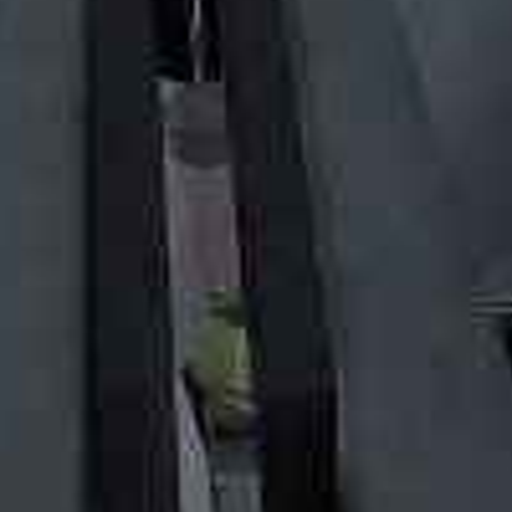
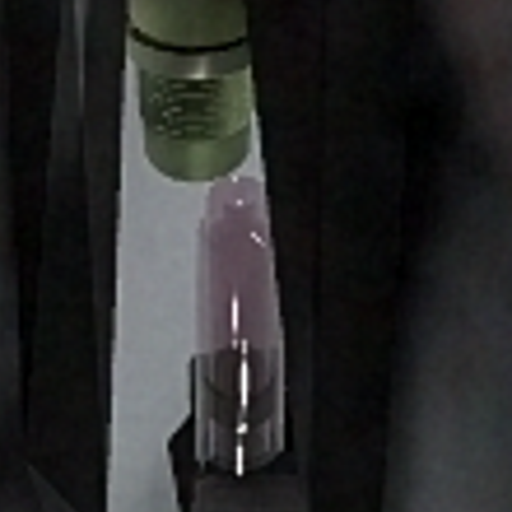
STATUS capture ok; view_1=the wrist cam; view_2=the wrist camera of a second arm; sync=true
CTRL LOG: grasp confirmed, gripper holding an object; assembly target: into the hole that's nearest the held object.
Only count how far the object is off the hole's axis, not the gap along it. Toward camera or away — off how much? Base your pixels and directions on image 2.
3 mm away from the camera.
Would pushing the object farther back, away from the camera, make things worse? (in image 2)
Yes
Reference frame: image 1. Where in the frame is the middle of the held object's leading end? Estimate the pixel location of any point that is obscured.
[217, 284]
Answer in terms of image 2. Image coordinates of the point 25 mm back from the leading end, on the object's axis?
[239, 416]
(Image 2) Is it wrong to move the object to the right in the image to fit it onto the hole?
Yes
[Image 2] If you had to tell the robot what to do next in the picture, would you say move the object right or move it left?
I'd say move it left.
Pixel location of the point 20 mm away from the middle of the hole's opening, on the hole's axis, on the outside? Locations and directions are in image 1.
[237, 157]
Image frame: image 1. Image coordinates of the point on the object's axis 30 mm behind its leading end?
[197, 46]
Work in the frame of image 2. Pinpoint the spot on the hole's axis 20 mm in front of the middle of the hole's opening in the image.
[201, 342]
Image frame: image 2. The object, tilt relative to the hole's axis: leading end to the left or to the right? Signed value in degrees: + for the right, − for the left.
0
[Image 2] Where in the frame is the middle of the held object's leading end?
[239, 196]
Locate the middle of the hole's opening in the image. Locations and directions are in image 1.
[243, 296]
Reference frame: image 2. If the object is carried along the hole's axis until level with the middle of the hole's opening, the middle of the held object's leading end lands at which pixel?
[239, 130]
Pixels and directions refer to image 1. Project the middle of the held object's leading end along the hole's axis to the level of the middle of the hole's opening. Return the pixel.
[220, 327]
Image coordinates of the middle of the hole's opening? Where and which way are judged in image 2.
[197, 150]
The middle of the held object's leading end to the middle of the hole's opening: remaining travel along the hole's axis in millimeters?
7 mm
